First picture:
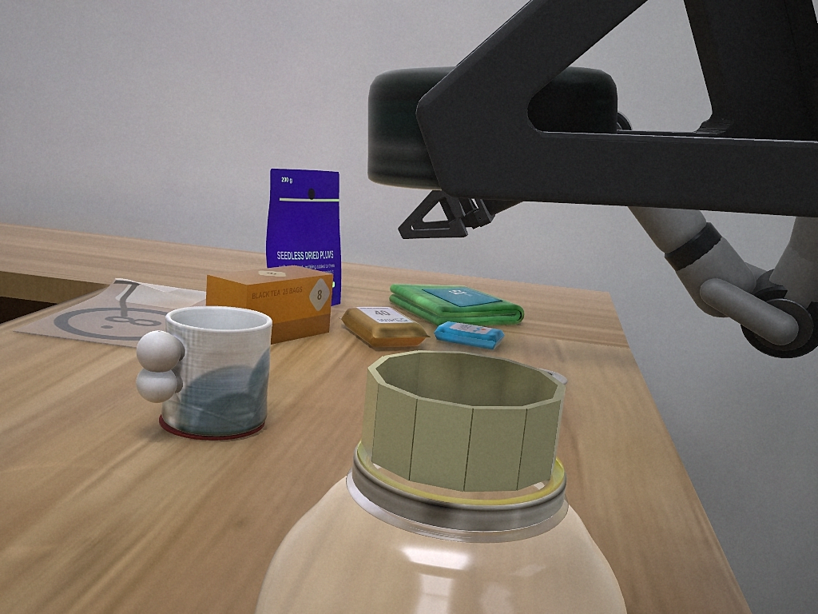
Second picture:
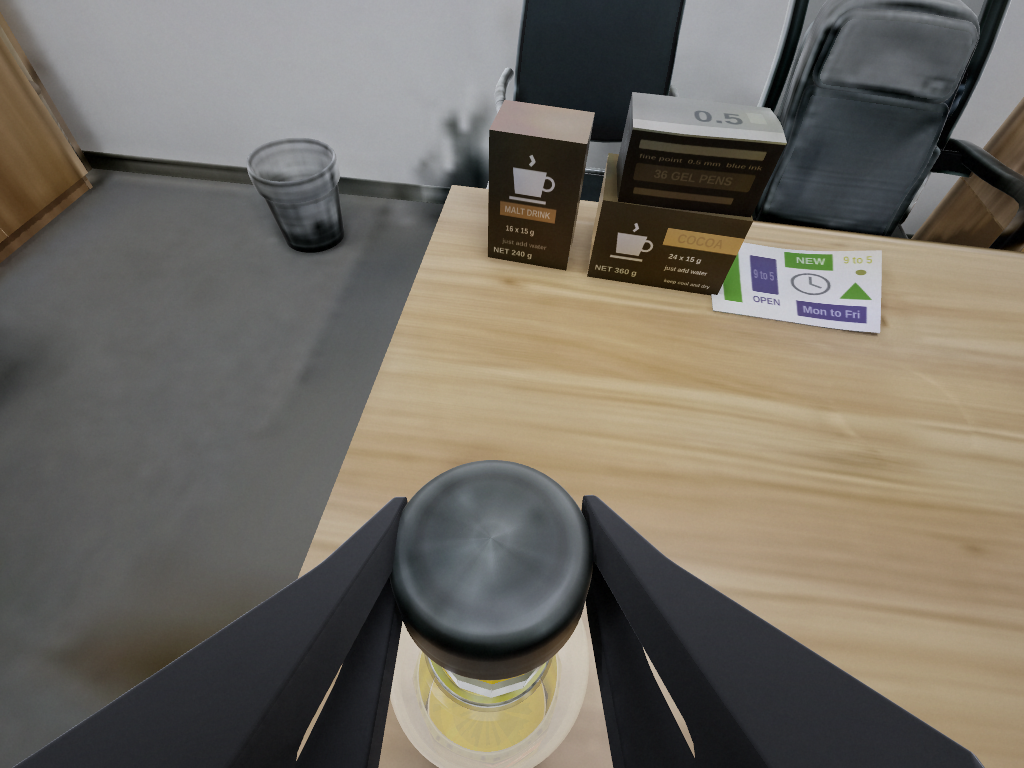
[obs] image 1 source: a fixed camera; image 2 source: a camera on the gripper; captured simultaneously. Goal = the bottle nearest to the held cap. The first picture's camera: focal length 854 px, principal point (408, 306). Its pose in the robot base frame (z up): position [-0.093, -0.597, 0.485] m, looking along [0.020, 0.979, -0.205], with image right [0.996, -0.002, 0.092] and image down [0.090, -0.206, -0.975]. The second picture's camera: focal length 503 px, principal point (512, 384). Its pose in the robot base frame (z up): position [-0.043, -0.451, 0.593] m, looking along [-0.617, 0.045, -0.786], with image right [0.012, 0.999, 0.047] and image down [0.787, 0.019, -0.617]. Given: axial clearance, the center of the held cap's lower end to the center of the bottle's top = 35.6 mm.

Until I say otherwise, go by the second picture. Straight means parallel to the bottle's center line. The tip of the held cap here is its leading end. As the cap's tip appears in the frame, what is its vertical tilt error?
Tip tilted down

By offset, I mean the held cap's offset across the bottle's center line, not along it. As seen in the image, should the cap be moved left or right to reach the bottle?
Right

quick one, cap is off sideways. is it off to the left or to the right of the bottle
to the left

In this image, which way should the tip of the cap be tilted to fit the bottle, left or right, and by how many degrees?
Left, 2 degrees

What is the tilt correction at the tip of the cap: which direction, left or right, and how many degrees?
Left, 2°
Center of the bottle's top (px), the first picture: (466, 376)
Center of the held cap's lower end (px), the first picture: (489, 179)
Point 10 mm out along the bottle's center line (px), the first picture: (472, 323)
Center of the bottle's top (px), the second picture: (493, 615)
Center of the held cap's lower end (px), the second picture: (492, 575)
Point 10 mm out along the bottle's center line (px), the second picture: (494, 606)
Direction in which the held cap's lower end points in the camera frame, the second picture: [-0.02, 0.69, 0.73]
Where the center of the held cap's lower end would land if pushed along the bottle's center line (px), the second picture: (490, 616)
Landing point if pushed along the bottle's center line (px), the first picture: (467, 378)
